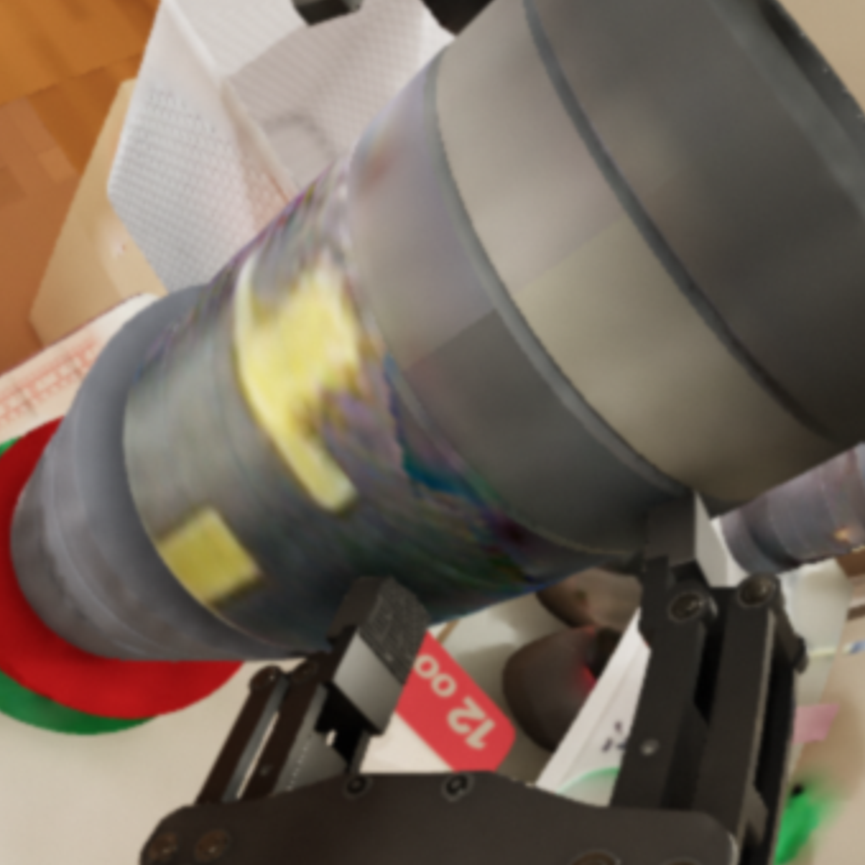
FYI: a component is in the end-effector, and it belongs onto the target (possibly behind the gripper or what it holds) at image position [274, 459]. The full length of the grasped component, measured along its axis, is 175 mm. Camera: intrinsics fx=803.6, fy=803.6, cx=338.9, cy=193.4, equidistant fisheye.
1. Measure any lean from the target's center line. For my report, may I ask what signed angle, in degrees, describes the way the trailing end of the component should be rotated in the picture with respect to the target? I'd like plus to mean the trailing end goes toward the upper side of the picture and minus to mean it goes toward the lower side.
-7°

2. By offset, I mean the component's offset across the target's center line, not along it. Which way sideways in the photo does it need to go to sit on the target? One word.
left

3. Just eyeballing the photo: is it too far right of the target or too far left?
It's too far right.

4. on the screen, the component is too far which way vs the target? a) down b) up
a

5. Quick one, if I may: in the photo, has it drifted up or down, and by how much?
Down, 5.6 mm

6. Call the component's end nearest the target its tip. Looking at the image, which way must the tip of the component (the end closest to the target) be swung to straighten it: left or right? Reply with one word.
right

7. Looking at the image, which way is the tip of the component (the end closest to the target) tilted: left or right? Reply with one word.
left

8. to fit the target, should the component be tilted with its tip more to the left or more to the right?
right
